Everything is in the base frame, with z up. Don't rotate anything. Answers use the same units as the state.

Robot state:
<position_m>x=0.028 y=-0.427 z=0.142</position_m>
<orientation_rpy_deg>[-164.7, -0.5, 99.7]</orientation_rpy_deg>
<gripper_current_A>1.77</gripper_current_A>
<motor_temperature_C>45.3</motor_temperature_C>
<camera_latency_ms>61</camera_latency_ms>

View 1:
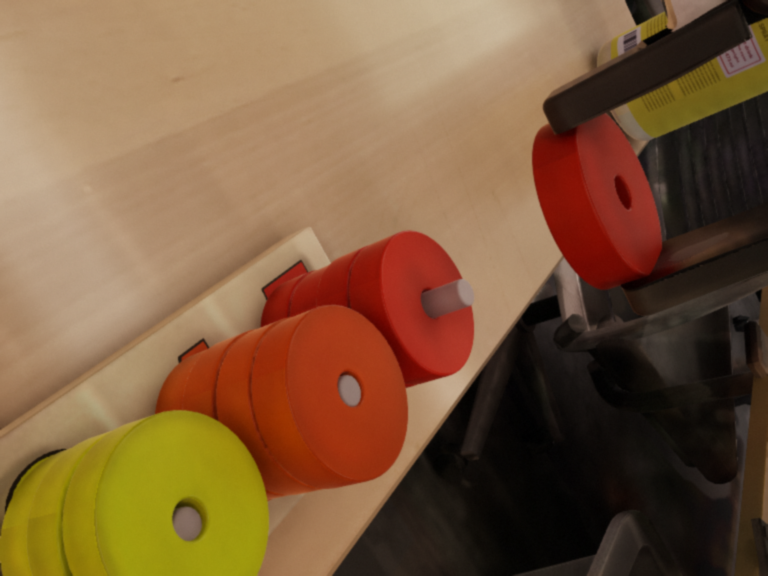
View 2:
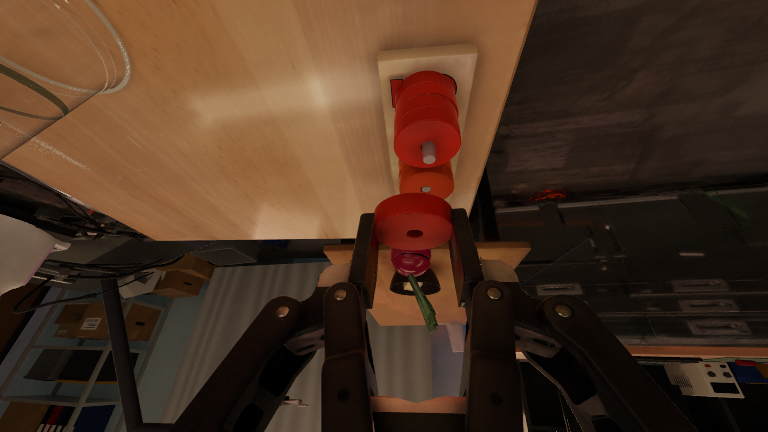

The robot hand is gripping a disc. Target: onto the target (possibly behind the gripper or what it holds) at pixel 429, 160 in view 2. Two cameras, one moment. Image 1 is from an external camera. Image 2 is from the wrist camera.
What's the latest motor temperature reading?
45.3 C
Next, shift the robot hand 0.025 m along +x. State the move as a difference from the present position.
x=0.025 y=0.000 z=0.000
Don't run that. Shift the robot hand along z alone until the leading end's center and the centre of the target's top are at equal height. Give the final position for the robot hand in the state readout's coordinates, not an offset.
x=0.028 y=-0.427 z=0.108
